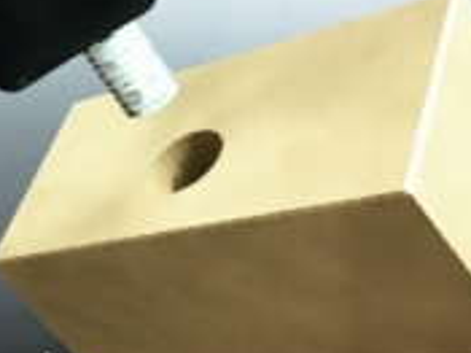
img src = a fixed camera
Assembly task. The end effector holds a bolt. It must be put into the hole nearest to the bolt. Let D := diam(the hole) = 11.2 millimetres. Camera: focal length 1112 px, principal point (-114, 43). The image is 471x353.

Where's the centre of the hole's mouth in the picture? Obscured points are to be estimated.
(184, 161)
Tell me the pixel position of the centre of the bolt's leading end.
(151, 97)
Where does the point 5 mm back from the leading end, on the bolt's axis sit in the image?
(129, 67)
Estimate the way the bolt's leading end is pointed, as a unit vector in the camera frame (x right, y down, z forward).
[0.59, 0.77, 0.25]
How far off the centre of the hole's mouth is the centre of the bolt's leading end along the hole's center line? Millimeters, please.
9.6 mm
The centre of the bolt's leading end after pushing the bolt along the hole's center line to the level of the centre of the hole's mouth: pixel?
(195, 151)
